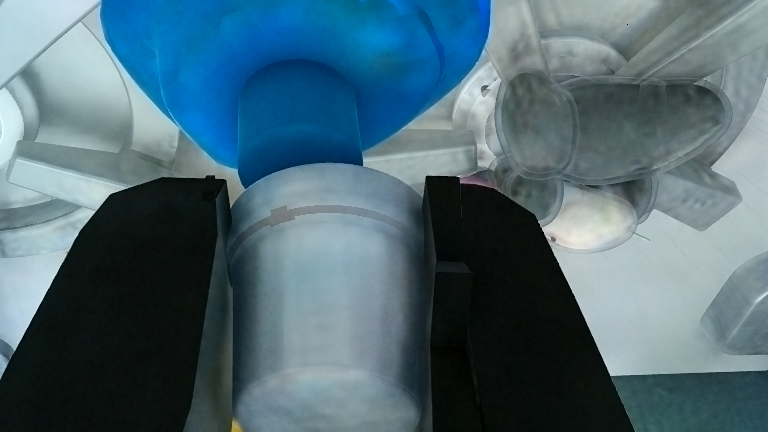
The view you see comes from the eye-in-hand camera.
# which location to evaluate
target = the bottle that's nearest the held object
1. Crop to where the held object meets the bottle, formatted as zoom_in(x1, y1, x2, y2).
zoom_in(100, 12, 520, 432)
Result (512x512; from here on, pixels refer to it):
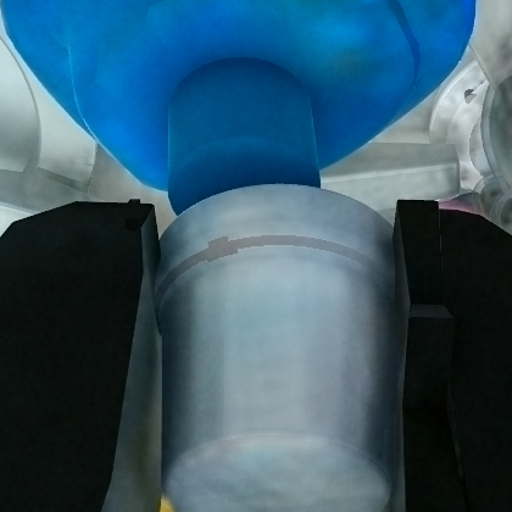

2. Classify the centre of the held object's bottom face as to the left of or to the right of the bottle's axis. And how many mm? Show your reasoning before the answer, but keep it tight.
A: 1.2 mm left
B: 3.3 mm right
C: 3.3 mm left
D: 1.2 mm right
Leading end at x=283, y=269, bottle at x=245, y=195
Gap along the axis ≈ 8.5 mm
Pushed straight on, it lands at x=278, y=205
Its miss has a component of 32.9 px to the right
Scale that way ≈ 9.89 px/mm
Offset = 32.9 / 9.89 = 3.3 mm
=> B

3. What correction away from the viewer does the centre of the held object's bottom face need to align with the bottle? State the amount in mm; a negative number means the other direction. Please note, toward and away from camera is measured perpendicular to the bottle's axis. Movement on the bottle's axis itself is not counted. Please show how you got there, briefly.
Leading end at x=283, y=269, bottle at x=245, y=195
Gap along the axis ≈ 8.5 mm
Pushed straight on, it lands at x=278, y=205
Its miss has a component of 12.4 px away from the viewer
Scale that way ≈ 6.76 px/mm
Offset = 12.4 / 6.76 = 1.8 mm
=> -1.8

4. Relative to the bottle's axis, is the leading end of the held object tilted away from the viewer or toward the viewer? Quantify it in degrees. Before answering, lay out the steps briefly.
Leading end at x=283, y=269
20 mm back along its center line: x=278, y=453
If it were straight, that would be at x=296, y=453
The difference has a component of 0.1 px away from the viewer
At about 5.9 px/mm, that's 0.1 / 5.9 = 0.0 mm
Its back end leans asin(0.0 / 20) = 0° that way
=> 0°

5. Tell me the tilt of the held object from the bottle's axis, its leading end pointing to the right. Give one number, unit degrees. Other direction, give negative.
4

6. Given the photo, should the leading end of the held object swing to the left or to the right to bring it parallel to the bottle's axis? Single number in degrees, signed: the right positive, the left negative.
-4
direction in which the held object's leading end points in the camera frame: [-0.02, -0.76, 0.65]
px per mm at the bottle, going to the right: 10.0
